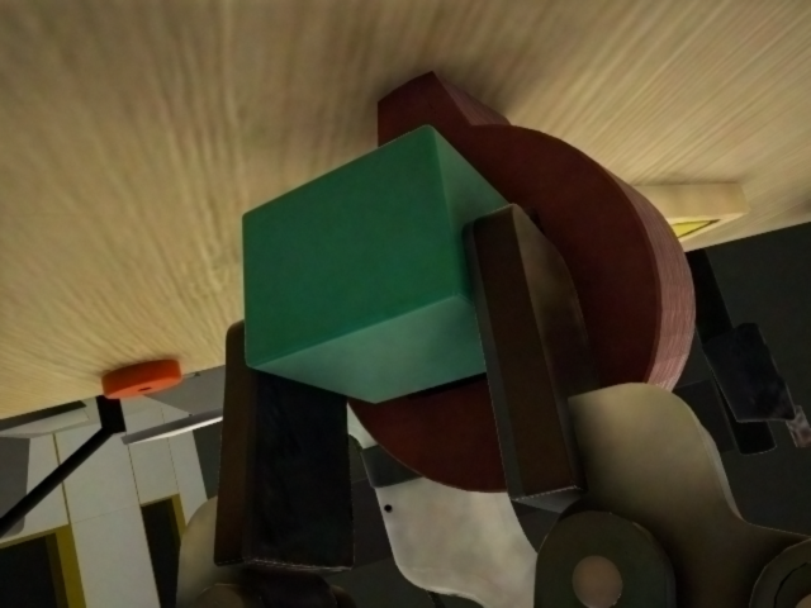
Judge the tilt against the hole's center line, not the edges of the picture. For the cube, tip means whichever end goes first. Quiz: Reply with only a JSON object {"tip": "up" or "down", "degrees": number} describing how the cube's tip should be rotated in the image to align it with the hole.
{"tip": "up", "degrees": 16}

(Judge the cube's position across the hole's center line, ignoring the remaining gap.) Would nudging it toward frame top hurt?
No

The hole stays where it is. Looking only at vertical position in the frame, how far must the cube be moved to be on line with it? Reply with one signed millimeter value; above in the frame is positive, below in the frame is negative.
+0.8 mm

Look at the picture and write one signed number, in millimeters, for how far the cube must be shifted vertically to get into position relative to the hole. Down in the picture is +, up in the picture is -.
-0.8 mm

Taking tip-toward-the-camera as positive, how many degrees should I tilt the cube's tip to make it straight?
-2 degrees

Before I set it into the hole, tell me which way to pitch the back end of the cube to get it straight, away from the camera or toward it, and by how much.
Toward the camera by 2°
